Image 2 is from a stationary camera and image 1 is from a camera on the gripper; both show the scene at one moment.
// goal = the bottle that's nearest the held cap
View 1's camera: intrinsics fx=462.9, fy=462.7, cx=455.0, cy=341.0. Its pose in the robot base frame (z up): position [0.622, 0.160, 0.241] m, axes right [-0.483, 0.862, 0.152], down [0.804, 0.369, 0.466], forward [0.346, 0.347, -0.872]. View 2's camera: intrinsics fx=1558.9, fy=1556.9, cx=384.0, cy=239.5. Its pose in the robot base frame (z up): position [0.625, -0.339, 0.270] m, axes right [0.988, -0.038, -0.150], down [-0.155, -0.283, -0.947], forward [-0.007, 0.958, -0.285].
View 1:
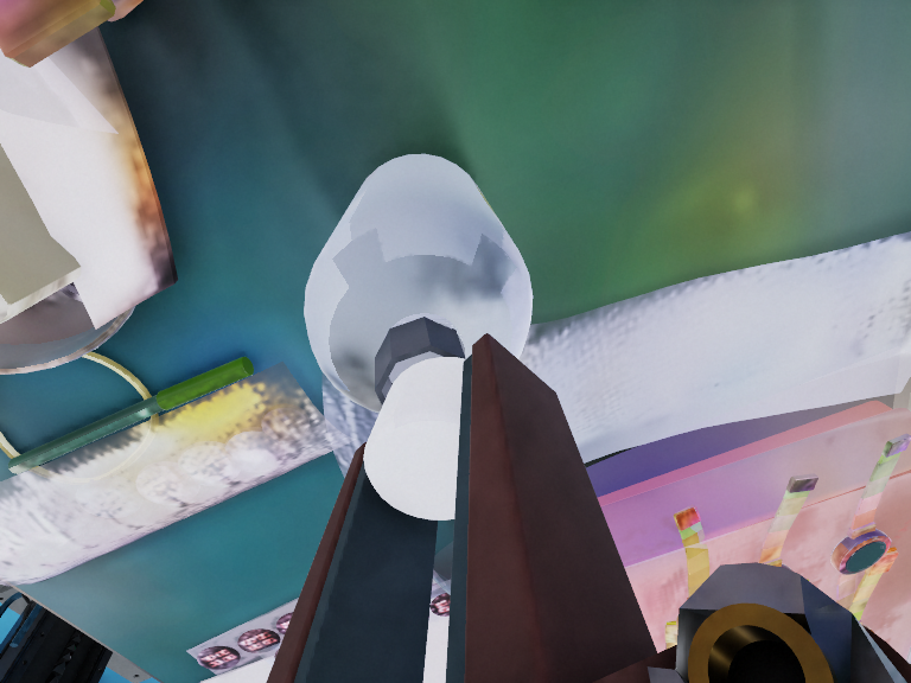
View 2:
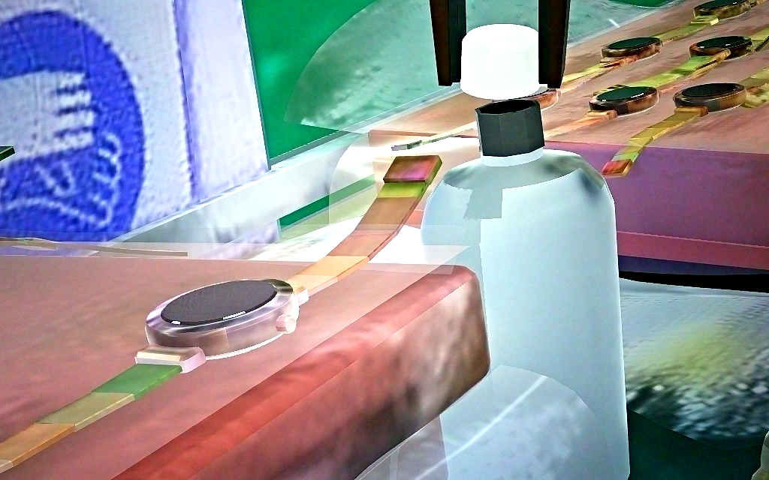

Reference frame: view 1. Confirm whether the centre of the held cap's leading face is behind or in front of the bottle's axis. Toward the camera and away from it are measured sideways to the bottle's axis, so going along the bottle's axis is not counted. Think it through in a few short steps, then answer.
View 1: leading end at [449, 411], bottle at [426, 389]
View 2: leading end at [500, 85], bottle at [506, 106]
Let g be the gap along the axis, d the offset away from view 1's camera, and s the offset to the right in view 1
s ≈ 4.0 mm
In view 1 it looks 5.5 mm out along the axis: 0.56 g + 0.83 d - 0.03 s = 5.5
In view 2 it looks 7.8 mm out along the axis: 0.98 g + 0.15 d + 0.16 s = 7.8
Solving: g = 7.0 mm, d = 2.1 mm
Answer: behind
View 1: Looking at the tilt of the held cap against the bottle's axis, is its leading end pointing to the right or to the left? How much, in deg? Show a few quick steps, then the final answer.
Leading end at [449, 411]
10 mm back along its center line: [446, 441]
If it were straight, that would be at [456, 440]
The difference has a component of 9.7 px to the left
At about 4.98 px/mm, that's 9.7 / 4.98 = 1.9 mm
Its back end leans asin(1.9 / 10) = 11° that way, so its leading end points to the right
Answer: right, 11°
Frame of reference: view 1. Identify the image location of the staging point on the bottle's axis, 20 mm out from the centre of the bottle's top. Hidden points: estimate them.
[436, 447]
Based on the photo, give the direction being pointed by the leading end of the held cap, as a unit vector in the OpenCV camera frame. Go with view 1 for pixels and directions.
[0.04, -0.48, 0.87]
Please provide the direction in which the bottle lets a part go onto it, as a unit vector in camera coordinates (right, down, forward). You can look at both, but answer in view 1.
[-0.15, -0.47, 0.87]
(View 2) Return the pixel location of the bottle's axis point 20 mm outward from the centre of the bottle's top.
[499, 50]
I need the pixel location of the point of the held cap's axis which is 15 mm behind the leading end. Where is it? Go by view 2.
[500, 44]
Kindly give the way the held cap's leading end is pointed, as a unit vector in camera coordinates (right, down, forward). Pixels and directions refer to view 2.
[0.03, 0.90, 0.44]
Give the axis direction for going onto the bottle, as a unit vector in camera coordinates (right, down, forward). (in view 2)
[0.15, 0.95, 0.29]
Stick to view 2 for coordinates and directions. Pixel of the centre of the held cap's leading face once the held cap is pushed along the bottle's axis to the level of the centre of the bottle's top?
[502, 104]
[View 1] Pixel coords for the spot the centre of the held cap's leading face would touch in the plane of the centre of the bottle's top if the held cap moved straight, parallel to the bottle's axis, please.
[445, 393]
